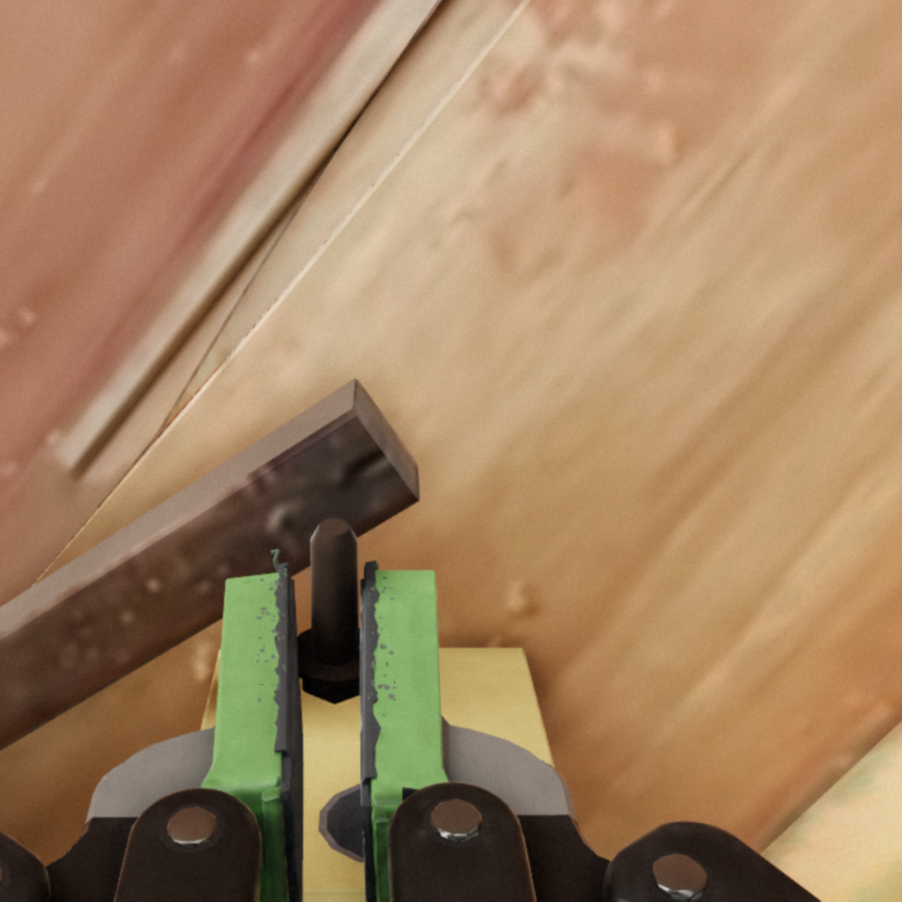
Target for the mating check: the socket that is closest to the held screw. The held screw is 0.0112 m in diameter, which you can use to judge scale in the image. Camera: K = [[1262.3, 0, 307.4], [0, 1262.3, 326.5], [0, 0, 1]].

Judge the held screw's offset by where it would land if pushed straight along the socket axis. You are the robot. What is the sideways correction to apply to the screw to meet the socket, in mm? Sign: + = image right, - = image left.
+7 mm
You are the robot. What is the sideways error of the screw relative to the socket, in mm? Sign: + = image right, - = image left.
-7 mm
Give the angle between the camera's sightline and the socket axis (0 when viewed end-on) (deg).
56
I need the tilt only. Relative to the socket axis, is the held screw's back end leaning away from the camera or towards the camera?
towards
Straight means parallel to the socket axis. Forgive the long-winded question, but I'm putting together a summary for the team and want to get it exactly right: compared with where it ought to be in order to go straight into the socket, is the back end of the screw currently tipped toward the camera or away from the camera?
Toward
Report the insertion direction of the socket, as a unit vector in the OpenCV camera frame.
[0.03, 0.97, 0.22]
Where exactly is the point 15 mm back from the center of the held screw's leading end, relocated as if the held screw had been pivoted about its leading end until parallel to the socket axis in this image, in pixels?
(332, 568)
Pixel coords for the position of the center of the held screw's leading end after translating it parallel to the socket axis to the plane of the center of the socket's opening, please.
(339, 849)
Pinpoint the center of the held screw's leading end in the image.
(335, 681)
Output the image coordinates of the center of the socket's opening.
(388, 821)
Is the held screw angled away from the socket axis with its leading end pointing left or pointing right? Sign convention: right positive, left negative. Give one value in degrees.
-1
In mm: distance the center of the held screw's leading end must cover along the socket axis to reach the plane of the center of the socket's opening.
24 mm
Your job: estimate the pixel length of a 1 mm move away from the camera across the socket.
4.6
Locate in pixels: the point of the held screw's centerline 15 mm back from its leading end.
(334, 580)
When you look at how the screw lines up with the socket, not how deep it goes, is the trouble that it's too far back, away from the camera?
No
